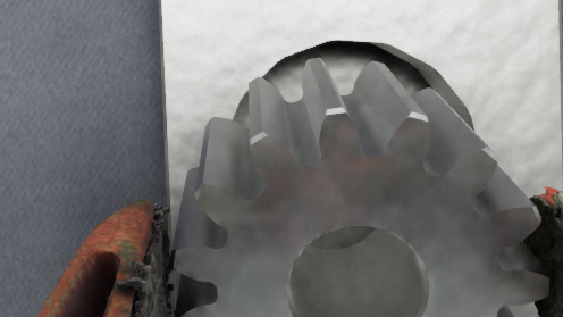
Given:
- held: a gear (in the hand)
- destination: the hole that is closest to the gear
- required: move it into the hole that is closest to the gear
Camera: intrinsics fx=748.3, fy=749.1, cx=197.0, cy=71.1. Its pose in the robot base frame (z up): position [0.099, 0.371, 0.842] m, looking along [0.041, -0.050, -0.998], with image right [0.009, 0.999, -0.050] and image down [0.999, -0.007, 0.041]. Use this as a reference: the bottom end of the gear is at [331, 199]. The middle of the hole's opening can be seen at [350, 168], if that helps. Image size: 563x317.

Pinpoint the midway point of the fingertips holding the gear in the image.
[345, 261]

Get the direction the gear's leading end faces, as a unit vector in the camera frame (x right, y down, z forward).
[0.06, -0.24, 0.97]

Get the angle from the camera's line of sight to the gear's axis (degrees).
24

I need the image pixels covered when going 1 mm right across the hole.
6.0

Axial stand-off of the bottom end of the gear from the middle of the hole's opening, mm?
Unclear from nearly end-on: about 12 to 26 mm. A side view would help.

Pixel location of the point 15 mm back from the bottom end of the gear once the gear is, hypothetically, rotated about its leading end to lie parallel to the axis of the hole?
[347, 225]

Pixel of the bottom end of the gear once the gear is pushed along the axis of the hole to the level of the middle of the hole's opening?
[317, 176]

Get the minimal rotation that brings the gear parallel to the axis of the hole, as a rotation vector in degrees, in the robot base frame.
[-1, -11, 0]

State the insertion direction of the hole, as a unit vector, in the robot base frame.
[0.00, 0.00, -1.00]

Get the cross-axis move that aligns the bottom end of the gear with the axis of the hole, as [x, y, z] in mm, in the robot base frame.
[-1.3, 5.5, 0.0]

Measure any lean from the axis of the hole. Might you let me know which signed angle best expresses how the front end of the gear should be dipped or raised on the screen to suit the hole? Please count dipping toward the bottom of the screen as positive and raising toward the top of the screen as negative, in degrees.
+11°

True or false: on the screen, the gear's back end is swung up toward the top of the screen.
False

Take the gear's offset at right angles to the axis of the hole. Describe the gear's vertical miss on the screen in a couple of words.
Too far down

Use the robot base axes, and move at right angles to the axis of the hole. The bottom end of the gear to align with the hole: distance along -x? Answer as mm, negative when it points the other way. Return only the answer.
1.3

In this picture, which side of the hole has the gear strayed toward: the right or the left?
It has strayed toward the left.

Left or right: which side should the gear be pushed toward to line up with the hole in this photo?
right

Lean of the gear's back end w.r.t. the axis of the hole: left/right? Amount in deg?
1 deg left
